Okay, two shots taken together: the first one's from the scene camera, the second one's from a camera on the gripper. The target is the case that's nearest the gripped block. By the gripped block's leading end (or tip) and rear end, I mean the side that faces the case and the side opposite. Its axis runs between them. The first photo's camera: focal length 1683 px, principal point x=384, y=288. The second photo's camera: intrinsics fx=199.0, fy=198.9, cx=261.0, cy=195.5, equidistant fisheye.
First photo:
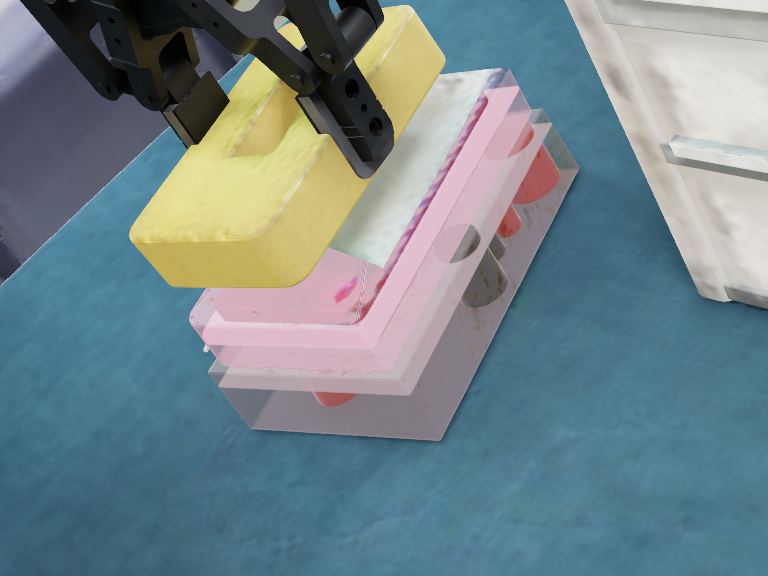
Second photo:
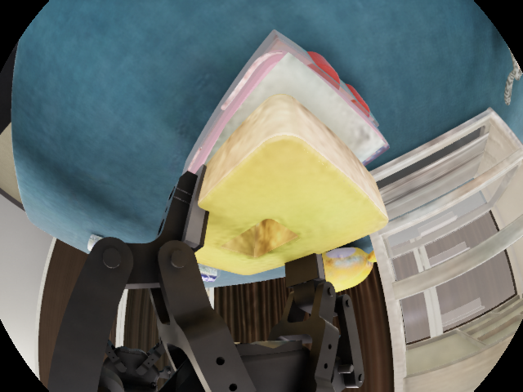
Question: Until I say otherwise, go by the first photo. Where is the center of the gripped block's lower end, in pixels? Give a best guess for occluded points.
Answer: x=309, y=171
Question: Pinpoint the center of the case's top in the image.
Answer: x=346, y=192
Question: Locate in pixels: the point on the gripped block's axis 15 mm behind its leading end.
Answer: x=285, y=140
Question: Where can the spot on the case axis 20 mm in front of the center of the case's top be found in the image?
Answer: x=320, y=151
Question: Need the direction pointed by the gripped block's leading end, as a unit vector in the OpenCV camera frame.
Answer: [0.51, 0.67, 0.54]
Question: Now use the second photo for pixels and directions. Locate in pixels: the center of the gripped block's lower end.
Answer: x=256, y=202
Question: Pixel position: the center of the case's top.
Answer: x=268, y=182
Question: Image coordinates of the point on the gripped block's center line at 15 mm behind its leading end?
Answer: x=255, y=226
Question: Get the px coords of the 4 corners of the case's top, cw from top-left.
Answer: x=284, y=46, x=391, y=148, x=261, y=235, x=173, y=211
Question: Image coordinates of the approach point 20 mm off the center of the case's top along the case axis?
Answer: x=271, y=211
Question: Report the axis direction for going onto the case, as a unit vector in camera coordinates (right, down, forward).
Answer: [-0.04, -0.81, 0.58]
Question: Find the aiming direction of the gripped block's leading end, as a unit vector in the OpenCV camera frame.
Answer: [0.04, -0.80, 0.60]
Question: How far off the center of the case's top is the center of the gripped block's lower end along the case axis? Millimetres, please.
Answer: 14.1 mm
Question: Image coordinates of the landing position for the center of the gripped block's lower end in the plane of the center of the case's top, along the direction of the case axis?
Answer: x=256, y=181
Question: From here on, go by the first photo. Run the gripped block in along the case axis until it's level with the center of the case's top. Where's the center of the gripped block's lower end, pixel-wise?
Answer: x=328, y=200
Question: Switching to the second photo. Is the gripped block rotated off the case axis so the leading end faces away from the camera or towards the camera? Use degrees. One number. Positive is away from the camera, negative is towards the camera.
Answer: +1
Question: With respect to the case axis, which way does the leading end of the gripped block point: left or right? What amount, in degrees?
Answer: 4° right
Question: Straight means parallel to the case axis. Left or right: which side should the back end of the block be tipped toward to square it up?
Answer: Right
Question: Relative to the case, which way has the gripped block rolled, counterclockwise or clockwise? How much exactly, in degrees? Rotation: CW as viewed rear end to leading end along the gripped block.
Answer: 4° clockwise
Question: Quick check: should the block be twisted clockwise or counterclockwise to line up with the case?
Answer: counterclockwise
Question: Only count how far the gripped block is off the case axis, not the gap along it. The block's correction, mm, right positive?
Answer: 7.2 mm
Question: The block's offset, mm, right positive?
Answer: -7.2 mm
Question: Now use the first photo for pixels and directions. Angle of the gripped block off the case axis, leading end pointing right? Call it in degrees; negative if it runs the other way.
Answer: +4
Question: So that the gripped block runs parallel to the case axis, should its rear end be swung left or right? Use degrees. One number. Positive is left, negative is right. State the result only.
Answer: -4
